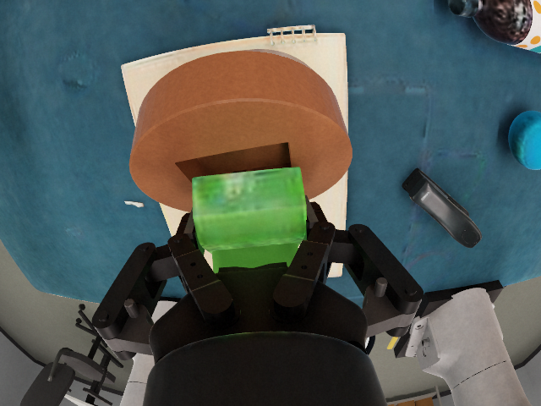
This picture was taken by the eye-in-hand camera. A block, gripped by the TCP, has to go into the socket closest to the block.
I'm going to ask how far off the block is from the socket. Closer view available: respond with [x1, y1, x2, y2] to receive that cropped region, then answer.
[130, 120, 340, 330]
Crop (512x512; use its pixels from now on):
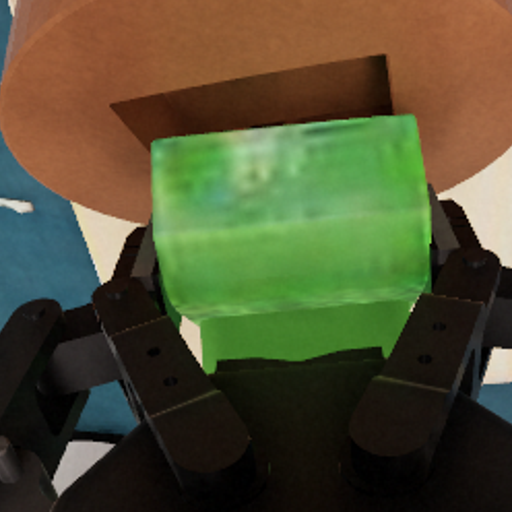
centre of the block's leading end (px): [289, 171]
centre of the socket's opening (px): [273, 141]
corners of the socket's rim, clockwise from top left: [107, 104], [388, 53], [403, 171], [194, 203]
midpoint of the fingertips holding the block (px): [294, 227]
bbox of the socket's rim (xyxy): [107, 53, 403, 203]
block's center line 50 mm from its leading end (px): [307, 354]
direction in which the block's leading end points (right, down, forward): [-0.11, -0.94, 0.31]
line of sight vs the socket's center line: 62.1 deg
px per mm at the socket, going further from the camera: 1.8
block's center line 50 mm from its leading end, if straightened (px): [306, 353]

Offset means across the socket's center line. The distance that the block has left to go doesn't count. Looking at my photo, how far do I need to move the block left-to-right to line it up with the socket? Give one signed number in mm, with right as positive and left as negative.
-3.8 mm

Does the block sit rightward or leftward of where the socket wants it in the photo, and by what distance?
Rightward, 3.8 mm

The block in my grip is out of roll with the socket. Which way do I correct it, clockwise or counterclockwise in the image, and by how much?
Counterclockwise, by 7.8°.

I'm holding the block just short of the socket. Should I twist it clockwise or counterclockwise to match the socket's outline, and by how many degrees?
Counterclockwise, 7.8 degrees.

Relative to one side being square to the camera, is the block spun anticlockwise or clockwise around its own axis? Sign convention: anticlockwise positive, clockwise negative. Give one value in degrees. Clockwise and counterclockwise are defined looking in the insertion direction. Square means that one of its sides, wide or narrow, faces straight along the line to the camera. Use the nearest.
1.7

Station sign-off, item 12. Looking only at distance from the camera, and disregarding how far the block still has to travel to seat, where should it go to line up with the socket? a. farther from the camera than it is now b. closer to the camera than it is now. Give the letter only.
b

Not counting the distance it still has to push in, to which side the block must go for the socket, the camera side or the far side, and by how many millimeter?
To the camera side, 12.6 mm.

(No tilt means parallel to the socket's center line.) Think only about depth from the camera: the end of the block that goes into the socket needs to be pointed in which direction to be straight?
Away from the camera

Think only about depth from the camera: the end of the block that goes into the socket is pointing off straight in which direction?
Toward the camera
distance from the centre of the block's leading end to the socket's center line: 13.1 mm
